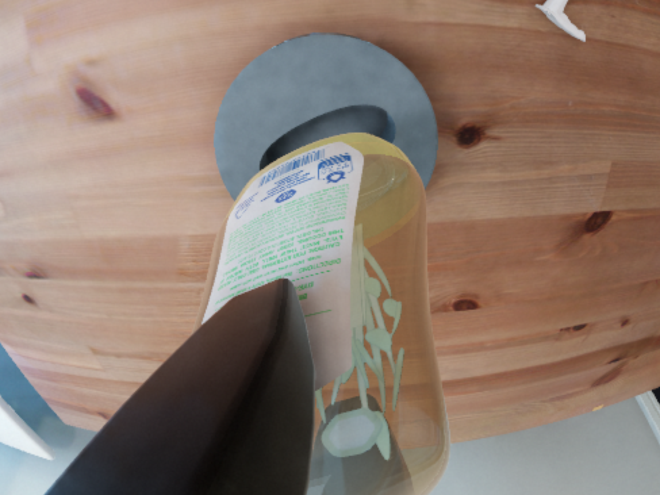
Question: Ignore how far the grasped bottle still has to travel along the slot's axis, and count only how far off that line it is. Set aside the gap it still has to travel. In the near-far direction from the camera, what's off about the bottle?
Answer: It's too near the camera.

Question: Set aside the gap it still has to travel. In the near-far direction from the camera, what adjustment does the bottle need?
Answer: Move it farther from the camera.

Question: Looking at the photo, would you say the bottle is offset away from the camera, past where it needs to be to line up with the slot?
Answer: No

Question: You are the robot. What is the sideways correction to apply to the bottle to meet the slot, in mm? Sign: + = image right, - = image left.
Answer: +3.9 mm
